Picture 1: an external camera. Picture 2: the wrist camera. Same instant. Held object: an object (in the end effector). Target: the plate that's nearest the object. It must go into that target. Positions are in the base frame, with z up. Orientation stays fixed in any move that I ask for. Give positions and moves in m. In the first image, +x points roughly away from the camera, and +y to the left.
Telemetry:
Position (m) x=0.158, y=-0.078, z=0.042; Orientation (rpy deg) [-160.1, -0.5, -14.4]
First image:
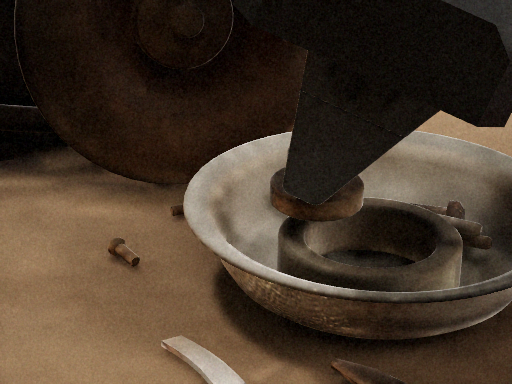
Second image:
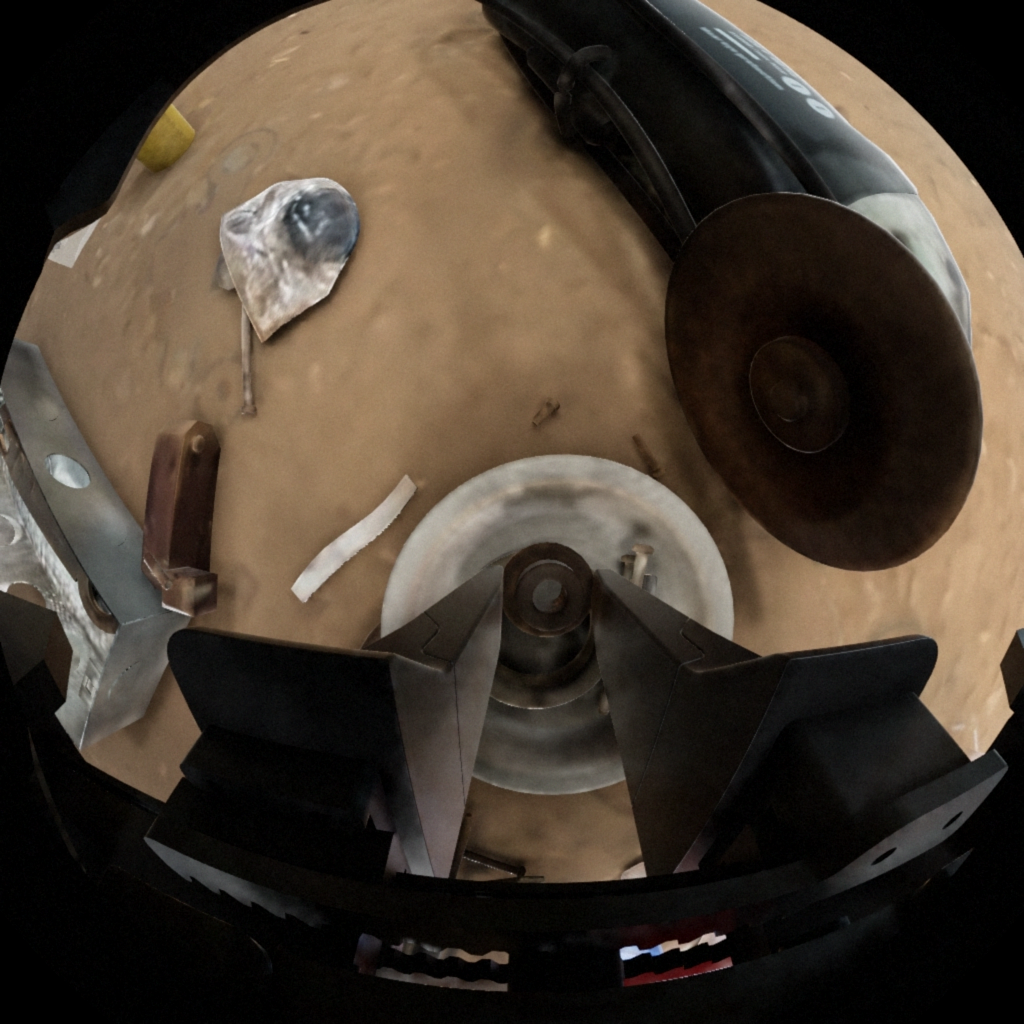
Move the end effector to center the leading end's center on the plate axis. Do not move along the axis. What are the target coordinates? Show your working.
Now at x=0.158, y=-0.078, z=0.042
Move by x=0.002, y=-0.017, z=0.000
x: 0.158 + 0.002 = 0.160
y: -0.078 - 0.017 = -0.095
z: 0.042 + 0.000 = 0.042
Final answer: x=0.160, y=-0.095, z=0.042
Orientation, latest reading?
[-160.1, -0.5, -14.4]
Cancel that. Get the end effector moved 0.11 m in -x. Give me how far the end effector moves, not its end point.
x=-0.110, y=0.000, z=0.000
